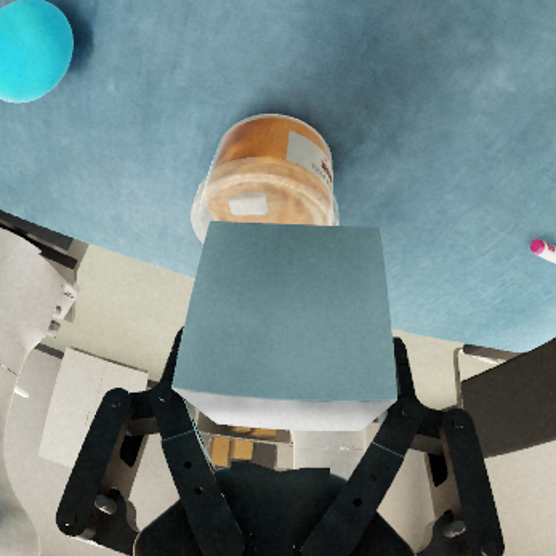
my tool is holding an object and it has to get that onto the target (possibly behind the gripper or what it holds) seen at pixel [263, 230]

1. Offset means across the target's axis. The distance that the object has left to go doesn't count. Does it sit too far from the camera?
No.
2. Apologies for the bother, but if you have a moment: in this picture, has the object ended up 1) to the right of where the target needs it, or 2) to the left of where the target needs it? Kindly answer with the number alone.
1
